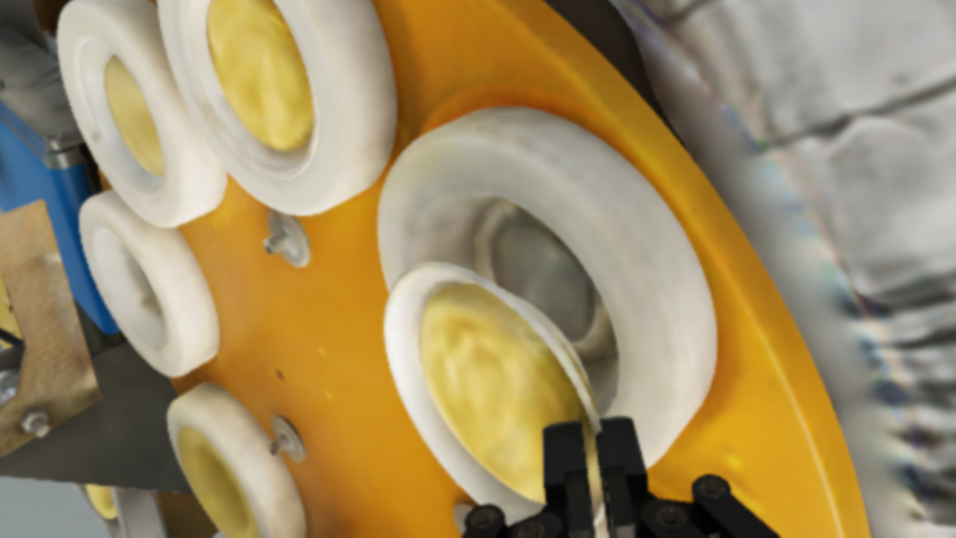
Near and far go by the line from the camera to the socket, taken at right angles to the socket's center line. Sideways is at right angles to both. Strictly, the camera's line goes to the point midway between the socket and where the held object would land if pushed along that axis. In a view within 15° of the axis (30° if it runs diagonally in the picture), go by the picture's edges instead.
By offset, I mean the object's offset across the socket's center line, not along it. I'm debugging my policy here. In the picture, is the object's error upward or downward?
Downward
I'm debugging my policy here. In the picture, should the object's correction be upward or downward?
Upward
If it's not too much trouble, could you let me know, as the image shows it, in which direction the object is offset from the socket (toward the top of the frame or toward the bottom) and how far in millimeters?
Toward the bottom of the frame, 14 mm
